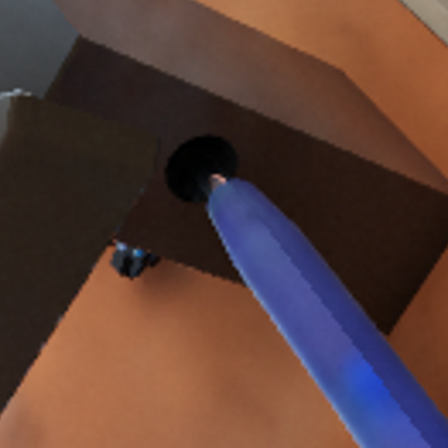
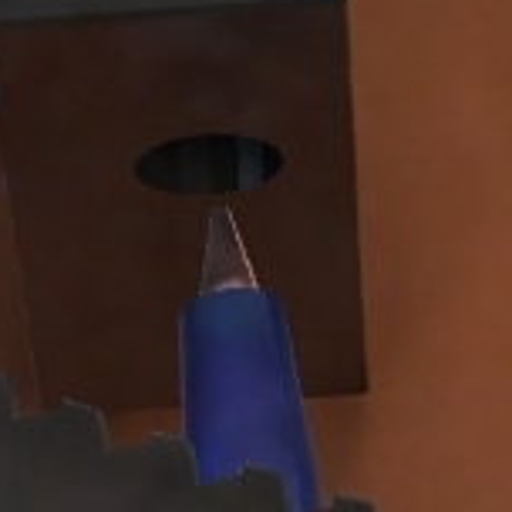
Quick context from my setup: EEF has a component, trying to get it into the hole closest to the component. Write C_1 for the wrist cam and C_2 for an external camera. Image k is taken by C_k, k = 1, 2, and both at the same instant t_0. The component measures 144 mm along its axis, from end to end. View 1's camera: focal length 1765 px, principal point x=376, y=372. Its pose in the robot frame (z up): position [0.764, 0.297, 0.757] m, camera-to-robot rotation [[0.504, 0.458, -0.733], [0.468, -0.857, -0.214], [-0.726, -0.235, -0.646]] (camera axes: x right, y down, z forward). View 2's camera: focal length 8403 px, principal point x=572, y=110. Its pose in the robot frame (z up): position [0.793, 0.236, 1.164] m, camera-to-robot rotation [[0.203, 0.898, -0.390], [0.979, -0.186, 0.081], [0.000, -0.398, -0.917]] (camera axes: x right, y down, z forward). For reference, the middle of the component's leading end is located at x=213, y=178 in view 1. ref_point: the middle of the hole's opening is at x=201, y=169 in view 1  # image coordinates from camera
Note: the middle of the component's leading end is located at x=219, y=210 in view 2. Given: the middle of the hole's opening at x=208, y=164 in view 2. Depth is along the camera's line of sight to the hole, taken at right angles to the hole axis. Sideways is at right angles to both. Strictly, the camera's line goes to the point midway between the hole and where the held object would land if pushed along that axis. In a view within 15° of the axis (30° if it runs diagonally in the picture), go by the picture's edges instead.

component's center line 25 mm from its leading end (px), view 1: x=280, y=261
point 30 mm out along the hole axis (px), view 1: x=291, y=284
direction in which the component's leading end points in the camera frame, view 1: [-0.40, -0.50, 0.77]
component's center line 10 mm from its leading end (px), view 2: x=235, y=336
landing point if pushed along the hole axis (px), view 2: x=216, y=164
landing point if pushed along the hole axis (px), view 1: x=203, y=165
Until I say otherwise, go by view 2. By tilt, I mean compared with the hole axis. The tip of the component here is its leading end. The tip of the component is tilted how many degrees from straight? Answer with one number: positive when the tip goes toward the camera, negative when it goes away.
-5°
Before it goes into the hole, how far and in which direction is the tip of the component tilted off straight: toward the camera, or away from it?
5° away from the camera
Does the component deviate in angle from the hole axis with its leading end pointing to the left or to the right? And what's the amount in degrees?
left, 3 deg
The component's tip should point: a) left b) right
b
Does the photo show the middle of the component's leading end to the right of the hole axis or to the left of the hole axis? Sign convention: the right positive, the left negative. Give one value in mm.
0.5
